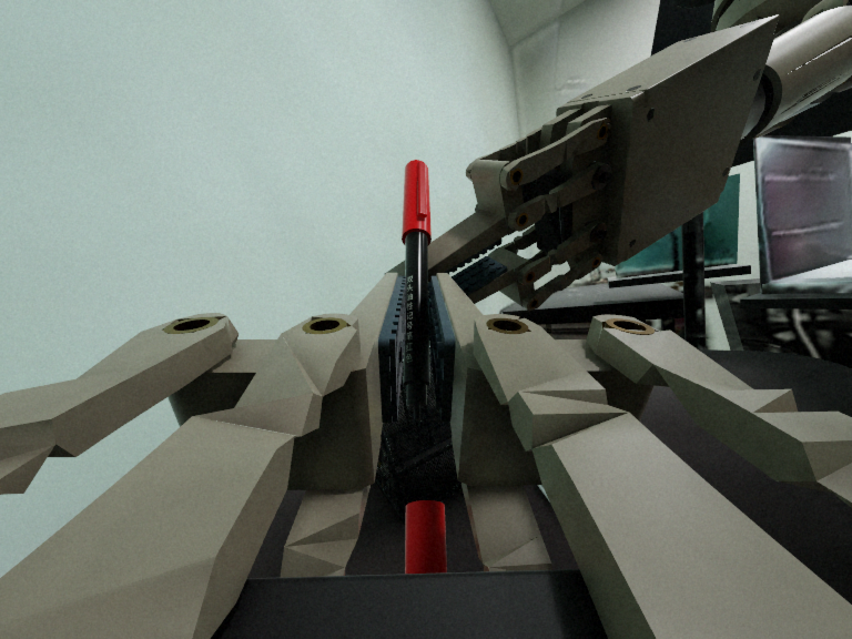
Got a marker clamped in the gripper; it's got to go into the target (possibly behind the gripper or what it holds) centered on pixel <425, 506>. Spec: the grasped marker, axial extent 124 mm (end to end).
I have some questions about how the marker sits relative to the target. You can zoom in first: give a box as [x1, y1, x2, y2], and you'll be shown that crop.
[250, 270, 500, 520]
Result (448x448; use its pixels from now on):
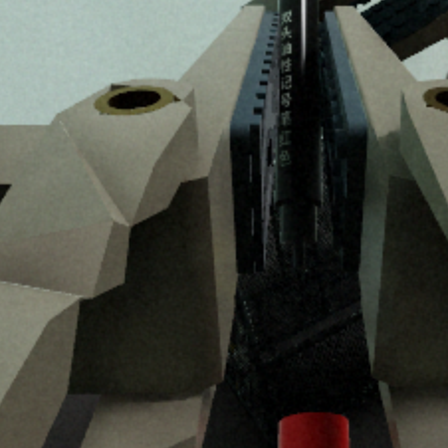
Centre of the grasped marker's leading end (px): (298, 269)
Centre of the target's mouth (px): (313, 423)
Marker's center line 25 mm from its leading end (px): (298, 137)
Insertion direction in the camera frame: [0.02, 0.66, -0.76]
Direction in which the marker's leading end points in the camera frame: [0.02, 0.89, -0.46]
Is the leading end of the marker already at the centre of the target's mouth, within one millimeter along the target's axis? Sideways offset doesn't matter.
No
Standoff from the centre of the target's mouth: 24 mm
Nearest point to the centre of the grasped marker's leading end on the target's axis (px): (311, 263)
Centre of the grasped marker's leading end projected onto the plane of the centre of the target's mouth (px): (297, 427)
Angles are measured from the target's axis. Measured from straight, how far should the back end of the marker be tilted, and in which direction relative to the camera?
22°, away from the camera
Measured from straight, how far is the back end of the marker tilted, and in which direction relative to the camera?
22°, toward the camera
